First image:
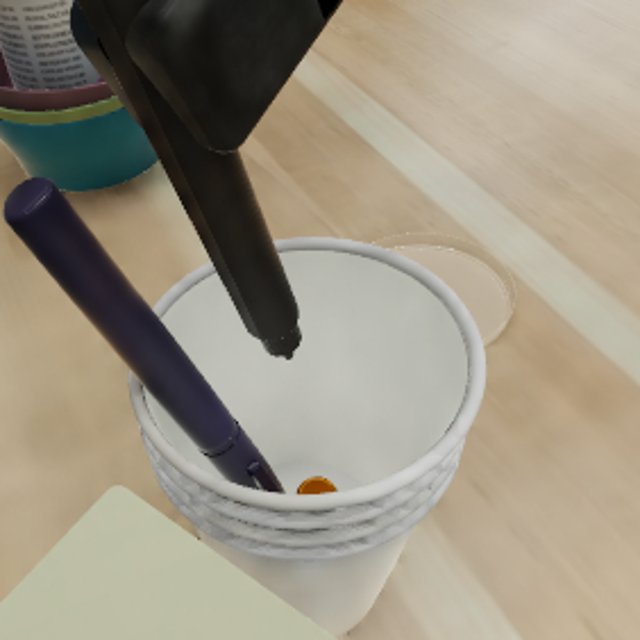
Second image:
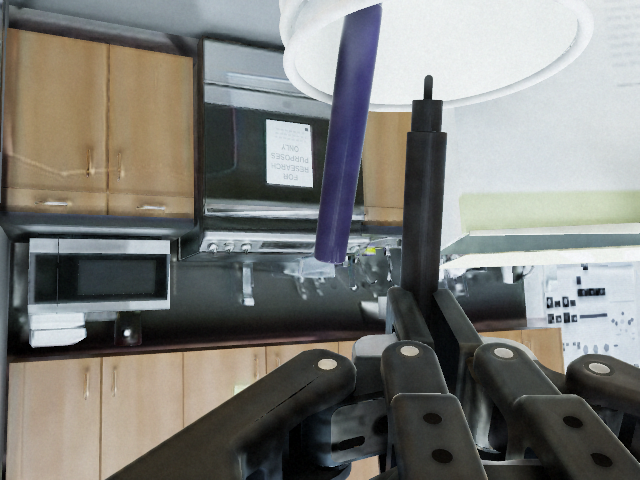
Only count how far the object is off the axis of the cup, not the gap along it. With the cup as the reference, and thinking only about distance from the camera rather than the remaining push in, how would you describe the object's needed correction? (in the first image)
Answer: Further from the camera
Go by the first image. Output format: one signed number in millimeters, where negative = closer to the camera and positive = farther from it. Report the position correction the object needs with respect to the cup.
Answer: 2.8
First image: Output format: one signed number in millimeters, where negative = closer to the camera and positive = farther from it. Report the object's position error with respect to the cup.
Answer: -2.8
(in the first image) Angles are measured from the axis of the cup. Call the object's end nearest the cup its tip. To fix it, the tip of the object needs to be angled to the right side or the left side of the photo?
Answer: It needs to be angled to the left side.
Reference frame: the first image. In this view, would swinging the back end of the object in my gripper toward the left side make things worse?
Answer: Yes
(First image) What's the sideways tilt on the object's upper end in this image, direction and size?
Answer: Left, 12°
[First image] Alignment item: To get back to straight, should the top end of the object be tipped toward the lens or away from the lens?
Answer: The top end should be tipped 10° away from the lens.
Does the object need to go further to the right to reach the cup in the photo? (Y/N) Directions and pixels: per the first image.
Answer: Y
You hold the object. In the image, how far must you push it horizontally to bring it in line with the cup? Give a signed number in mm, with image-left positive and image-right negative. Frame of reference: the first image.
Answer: -2.4 mm
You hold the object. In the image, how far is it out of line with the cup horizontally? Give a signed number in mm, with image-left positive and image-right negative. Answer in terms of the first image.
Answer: +2.4 mm
